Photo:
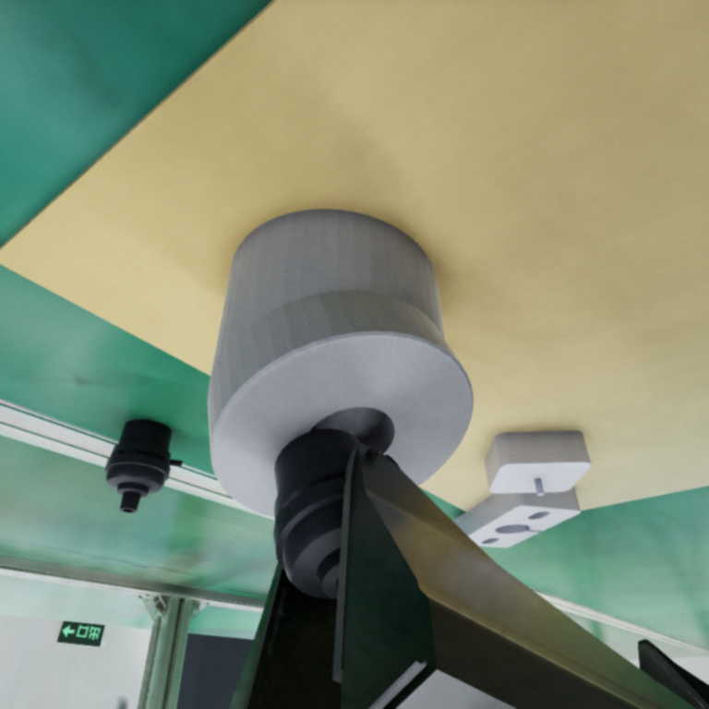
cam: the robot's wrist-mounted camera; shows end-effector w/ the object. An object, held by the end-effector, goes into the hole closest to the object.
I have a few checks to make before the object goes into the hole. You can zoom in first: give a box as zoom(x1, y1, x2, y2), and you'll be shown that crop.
zoom(180, 340, 440, 600)
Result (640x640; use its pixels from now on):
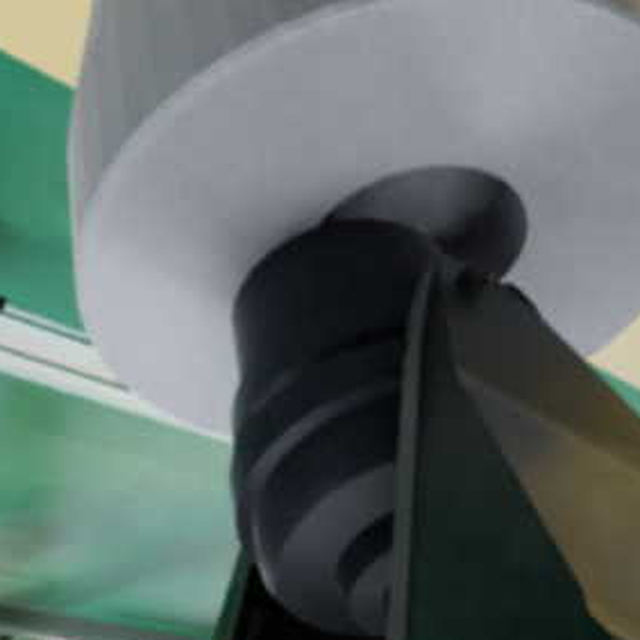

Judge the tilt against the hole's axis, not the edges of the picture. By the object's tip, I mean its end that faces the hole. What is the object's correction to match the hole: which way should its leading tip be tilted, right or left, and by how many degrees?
Right, 2 degrees

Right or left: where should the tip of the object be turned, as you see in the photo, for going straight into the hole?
right

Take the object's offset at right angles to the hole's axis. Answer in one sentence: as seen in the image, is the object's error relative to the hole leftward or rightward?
Its error is leftward.

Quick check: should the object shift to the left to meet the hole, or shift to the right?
It should shift to the right.

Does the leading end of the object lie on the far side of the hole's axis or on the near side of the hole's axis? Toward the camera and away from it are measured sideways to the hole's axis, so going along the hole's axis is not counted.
far side

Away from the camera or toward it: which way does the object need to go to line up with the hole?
toward

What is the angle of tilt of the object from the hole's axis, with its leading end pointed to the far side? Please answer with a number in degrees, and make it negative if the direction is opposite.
6

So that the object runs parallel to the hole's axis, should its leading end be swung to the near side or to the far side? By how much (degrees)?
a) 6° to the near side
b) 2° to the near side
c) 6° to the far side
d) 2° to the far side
a
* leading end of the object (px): (343, 305)
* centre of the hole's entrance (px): (416, 250)
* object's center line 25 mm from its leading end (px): (391, 463)
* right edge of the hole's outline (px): (527, 215)
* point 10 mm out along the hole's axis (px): (437, 310)
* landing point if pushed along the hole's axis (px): (337, 284)
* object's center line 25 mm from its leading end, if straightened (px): (389, 478)
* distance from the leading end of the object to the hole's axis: 11.1 mm
